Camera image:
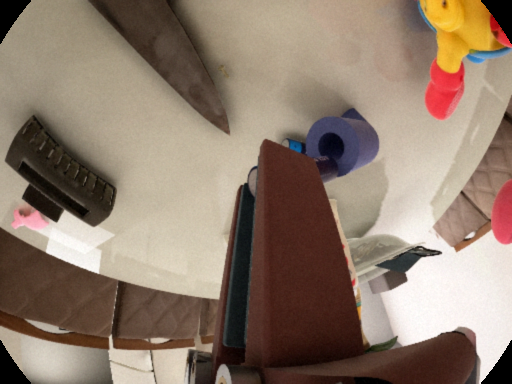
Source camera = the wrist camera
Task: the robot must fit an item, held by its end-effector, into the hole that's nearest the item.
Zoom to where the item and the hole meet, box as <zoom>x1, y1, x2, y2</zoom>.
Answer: <zoom>280, 110, 380, 210</zoom>
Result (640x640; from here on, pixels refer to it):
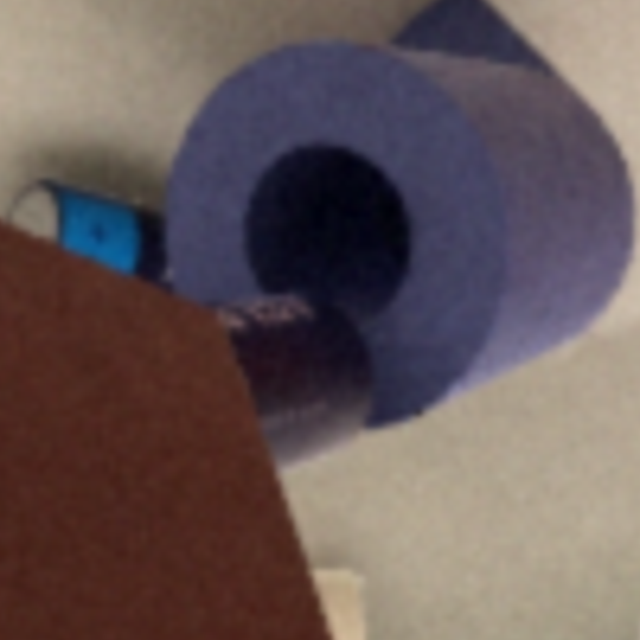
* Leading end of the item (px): (303, 376)
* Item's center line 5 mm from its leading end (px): (272, 383)
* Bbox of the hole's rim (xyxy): [243, 143, 411, 331]
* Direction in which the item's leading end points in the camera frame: [0.76, -0.20, 0.62]
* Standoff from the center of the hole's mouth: 7.3 mm
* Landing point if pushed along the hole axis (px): (340, 363)
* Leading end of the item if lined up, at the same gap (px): (286, 244)
